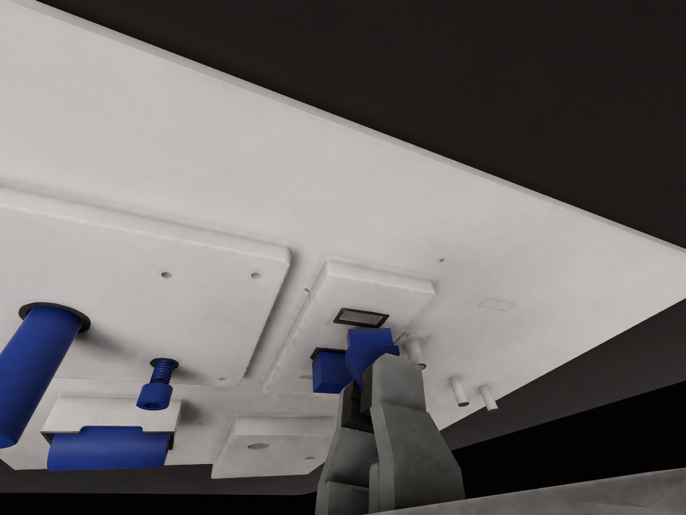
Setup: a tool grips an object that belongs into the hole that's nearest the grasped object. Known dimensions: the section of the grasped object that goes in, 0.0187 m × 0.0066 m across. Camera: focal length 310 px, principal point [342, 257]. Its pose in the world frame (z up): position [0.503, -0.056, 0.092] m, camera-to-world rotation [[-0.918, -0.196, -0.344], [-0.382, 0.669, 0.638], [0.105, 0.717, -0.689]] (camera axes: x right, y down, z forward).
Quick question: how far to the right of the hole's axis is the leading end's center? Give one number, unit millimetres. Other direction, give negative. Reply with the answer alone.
2
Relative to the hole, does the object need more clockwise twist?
Yes.
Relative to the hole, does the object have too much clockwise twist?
No.
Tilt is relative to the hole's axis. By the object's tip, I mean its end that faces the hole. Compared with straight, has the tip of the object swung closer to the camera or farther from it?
closer
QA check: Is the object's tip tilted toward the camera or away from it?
The tip is tilted 3° toward the camera.
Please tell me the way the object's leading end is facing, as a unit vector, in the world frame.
[0.01, -0.06, -1.00]
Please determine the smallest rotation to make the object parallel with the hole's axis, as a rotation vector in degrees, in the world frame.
[4, 0, 0]
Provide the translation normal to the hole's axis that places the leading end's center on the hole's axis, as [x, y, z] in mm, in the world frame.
[2.1, 0.1, 0.0]
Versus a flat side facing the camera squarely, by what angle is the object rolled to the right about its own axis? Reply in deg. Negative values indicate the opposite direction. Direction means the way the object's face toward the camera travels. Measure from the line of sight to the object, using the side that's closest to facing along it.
15
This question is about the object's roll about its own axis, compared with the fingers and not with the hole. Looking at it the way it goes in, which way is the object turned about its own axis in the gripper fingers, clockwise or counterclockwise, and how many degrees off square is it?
16° counterclockwise
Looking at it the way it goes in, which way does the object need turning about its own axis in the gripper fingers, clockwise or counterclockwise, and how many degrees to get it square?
16° clockwise
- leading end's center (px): [368, 332]
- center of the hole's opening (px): [361, 318]
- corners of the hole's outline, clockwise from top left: [344, 310], [385, 316], [377, 326], [337, 320]
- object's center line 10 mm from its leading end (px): [371, 353]
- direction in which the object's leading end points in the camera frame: [-0.09, -0.76, 0.64]
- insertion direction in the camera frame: [-0.11, -0.72, 0.69]
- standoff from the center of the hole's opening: 7 mm
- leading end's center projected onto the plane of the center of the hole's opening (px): [365, 319]
